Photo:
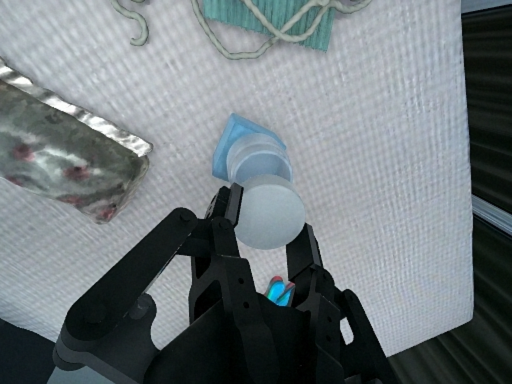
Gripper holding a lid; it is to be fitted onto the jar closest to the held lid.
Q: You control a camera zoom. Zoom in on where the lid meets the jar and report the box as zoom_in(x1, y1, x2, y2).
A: zoom_in(160, 110, 320, 270)
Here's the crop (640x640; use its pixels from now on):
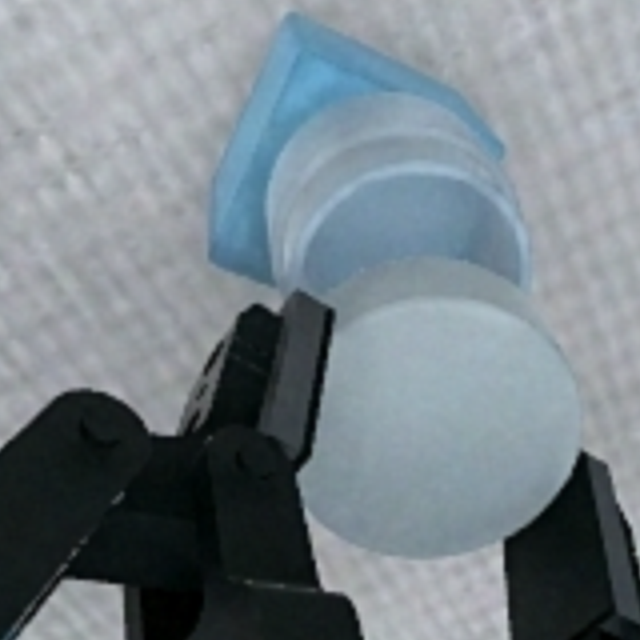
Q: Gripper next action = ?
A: Swing the lid's rear end 3° to the right and 3° away from the viewer, pivoting on its leading end. Move the lid 5 mm to the right and 15 mm toward the viewer. Then guide it straight on.
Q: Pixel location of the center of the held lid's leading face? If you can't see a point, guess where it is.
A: x=421, y=385
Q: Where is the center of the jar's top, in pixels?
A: x=413, y=282
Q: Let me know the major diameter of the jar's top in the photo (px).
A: 250
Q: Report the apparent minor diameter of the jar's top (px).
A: 222
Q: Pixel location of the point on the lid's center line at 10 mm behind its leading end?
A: x=427, y=413
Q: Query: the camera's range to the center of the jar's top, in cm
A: 17.4 cm
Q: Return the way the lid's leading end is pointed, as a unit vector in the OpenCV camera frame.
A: [-0.07, -0.43, 0.90]
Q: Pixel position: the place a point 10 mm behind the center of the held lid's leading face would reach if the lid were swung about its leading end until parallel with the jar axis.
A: x=431, y=415
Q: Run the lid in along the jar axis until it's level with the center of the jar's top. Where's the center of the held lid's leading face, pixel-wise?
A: x=412, y=358
